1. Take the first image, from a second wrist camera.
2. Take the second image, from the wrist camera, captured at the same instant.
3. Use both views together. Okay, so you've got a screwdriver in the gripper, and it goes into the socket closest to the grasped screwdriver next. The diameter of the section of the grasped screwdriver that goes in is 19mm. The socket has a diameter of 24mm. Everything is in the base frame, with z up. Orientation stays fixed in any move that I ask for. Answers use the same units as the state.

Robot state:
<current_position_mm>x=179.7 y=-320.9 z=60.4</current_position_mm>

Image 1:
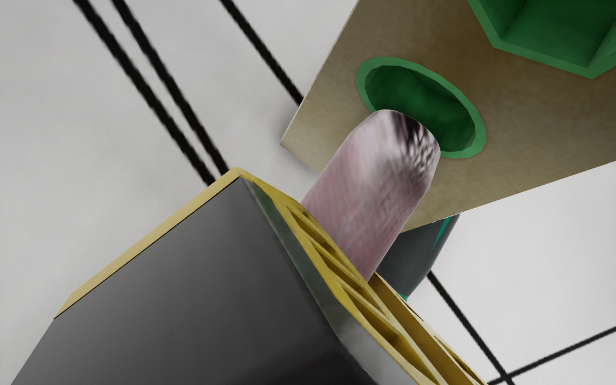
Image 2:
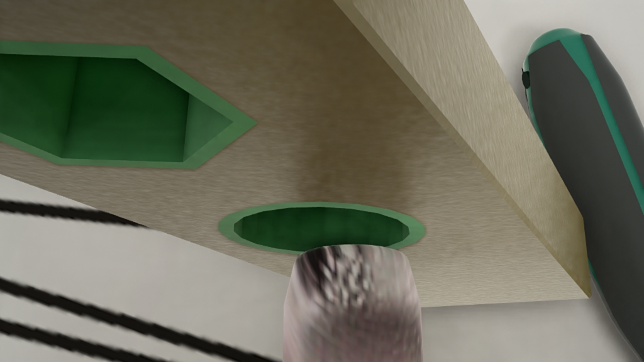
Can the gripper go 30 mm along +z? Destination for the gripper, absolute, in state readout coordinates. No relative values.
x=179.7 y=-320.9 z=90.4
